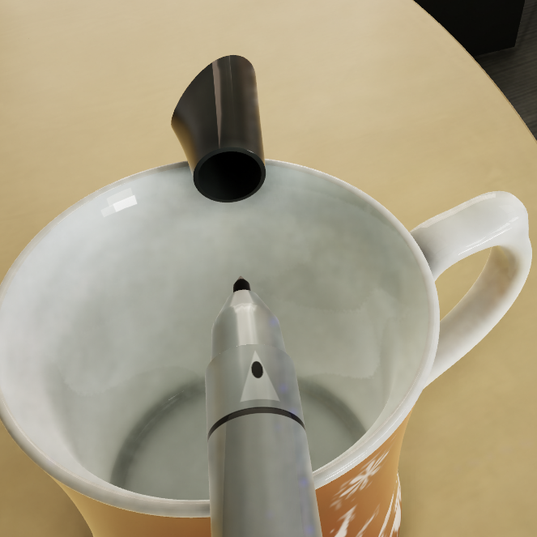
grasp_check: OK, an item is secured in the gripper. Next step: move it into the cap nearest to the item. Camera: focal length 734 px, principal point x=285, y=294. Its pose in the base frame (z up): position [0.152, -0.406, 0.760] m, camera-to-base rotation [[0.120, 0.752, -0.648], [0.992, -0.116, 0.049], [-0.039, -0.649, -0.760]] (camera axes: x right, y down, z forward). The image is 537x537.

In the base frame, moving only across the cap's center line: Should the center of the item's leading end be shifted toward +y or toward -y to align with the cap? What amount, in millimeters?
0.0 mm
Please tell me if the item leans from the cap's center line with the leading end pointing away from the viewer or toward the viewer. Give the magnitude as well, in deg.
5 degrees away
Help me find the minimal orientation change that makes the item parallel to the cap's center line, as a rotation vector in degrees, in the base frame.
[0, 5, 0]
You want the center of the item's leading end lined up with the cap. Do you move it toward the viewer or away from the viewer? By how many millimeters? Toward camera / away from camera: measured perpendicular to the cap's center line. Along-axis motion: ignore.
3.4 mm away
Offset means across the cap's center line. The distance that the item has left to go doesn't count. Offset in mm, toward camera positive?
3.4 mm
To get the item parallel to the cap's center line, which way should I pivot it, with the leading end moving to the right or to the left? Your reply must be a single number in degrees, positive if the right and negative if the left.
0
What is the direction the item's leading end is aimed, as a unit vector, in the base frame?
[-1.00, 0.00, -0.08]
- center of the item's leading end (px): x=240, y=275
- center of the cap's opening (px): x=229, y=176
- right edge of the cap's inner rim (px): x=261, y=173
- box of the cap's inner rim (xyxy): [197, 151, 261, 199]
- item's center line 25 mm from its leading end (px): x=250, y=378
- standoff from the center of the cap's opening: 32.6 mm
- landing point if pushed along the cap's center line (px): x=228, y=164
